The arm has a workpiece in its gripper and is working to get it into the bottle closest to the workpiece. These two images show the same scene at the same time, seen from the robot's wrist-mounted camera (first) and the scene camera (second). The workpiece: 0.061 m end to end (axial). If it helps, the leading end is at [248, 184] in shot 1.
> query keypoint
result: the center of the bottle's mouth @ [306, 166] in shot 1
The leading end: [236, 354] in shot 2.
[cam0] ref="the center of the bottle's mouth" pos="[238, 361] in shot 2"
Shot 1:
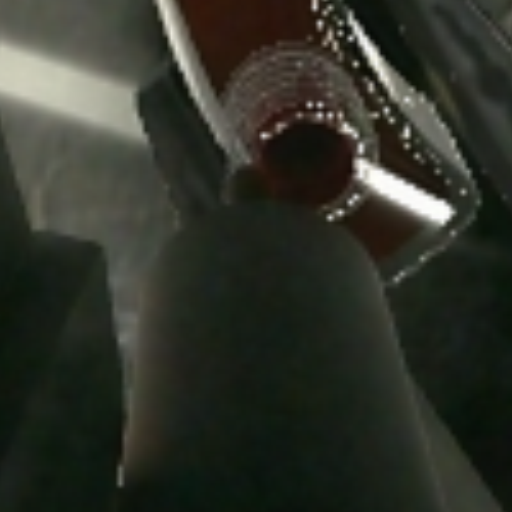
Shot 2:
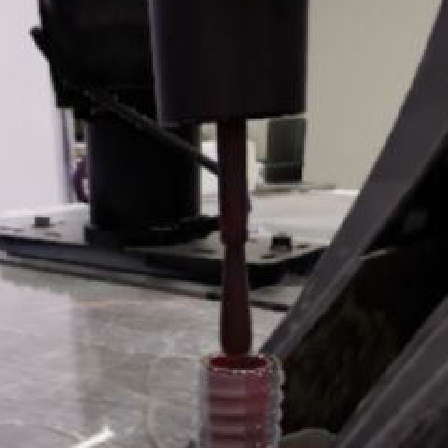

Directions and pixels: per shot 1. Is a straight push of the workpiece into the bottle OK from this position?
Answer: No. Swing the workpiece's back end 4° away from the camera, pivoting on its leading end. Shift the workpiece 4.7 mm right. Then guide it straight in.
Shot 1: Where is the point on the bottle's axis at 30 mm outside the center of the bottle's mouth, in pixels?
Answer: [340, 347]
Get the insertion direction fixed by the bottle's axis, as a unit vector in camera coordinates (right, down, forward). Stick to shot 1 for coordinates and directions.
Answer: [-0.07, -0.42, 0.91]
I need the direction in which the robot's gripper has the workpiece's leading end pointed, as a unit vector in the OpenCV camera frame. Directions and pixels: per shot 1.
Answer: [-0.06, -0.36, 0.93]
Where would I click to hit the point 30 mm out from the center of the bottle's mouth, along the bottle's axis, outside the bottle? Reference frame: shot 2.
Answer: [249, 92]
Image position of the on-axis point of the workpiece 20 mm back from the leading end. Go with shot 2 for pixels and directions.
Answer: [231, 172]
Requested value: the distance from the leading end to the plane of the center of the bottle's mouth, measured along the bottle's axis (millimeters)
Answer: 2.6
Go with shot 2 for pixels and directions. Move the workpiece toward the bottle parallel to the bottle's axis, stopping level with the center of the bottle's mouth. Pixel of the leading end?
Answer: [235, 374]
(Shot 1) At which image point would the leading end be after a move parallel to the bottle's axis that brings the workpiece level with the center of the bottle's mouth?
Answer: [247, 172]
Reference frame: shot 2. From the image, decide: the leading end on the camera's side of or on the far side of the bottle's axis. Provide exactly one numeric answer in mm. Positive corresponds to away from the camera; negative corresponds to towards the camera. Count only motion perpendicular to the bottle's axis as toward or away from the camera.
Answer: -4.6
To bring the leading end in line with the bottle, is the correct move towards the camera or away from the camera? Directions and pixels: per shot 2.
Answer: Away
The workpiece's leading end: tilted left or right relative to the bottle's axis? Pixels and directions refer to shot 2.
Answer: Right
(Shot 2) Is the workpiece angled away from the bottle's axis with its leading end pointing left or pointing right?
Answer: Right
